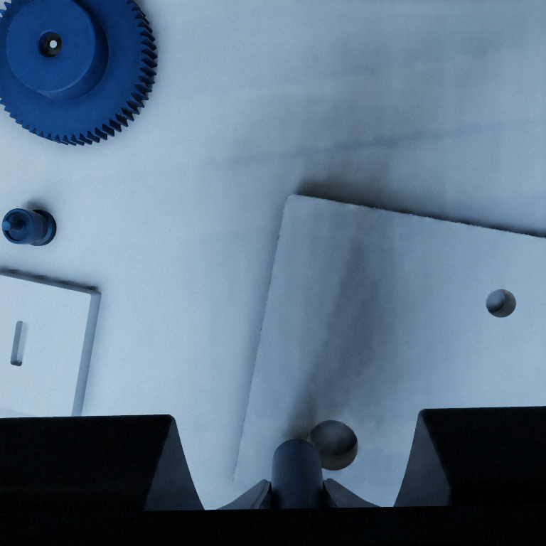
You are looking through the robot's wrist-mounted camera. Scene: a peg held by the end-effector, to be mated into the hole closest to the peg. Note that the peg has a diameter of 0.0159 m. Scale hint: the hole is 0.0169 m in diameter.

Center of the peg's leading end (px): [296, 462]
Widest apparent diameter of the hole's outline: 52 px
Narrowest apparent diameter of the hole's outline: 49 px
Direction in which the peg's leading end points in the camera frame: [0.03, -0.05, 1.00]
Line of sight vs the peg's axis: 22°
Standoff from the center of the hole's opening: 0.0078 m
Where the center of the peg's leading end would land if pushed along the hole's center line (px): [298, 453]
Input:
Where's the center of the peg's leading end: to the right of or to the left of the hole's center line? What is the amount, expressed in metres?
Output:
0.0105 m left
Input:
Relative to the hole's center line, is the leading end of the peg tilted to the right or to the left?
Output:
Left
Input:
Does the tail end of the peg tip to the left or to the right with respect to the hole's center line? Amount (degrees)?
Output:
7° right
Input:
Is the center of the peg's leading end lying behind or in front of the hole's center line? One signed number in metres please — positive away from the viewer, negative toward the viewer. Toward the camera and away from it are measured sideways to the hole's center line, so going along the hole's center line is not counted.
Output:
0.0057
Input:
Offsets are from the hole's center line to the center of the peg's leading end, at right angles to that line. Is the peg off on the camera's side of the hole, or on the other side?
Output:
the other side
